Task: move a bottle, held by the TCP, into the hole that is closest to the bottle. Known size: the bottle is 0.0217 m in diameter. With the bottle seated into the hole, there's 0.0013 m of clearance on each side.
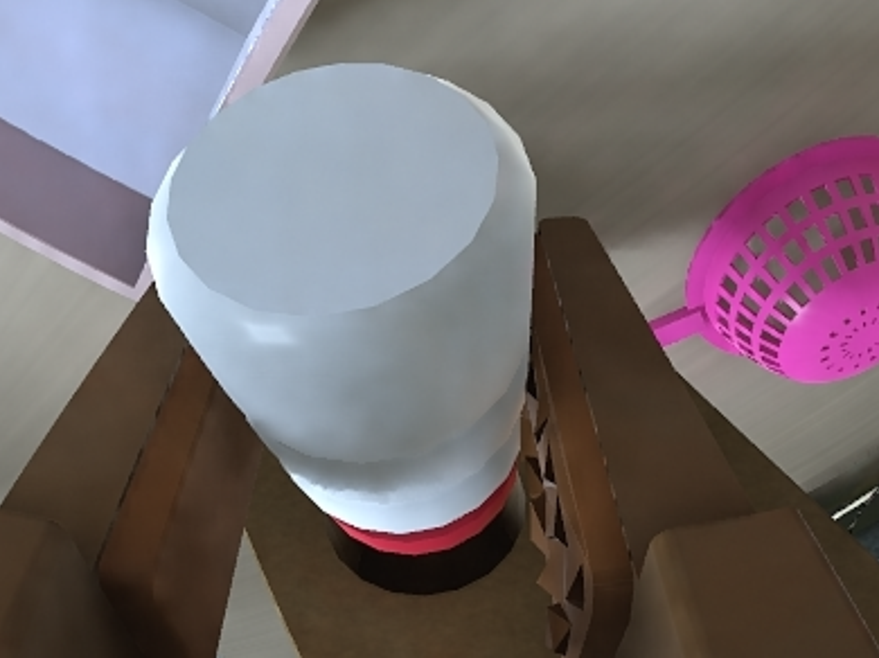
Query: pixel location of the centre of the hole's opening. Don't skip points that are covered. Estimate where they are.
(423, 504)
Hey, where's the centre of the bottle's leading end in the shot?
(414, 459)
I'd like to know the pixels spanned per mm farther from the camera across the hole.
6.9
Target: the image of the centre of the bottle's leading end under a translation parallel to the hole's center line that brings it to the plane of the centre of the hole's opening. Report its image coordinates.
(429, 525)
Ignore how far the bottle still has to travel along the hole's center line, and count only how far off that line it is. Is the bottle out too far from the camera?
No
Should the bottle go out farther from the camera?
Yes
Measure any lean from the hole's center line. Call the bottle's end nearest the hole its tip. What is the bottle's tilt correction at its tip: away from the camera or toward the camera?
The tip needs 12° toward the camera.
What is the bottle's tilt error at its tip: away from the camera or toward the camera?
The tip is off by 12° away from the camera.
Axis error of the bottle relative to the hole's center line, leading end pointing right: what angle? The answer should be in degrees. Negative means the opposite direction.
2
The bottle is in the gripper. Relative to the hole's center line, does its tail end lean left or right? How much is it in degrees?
Left, 2 deg
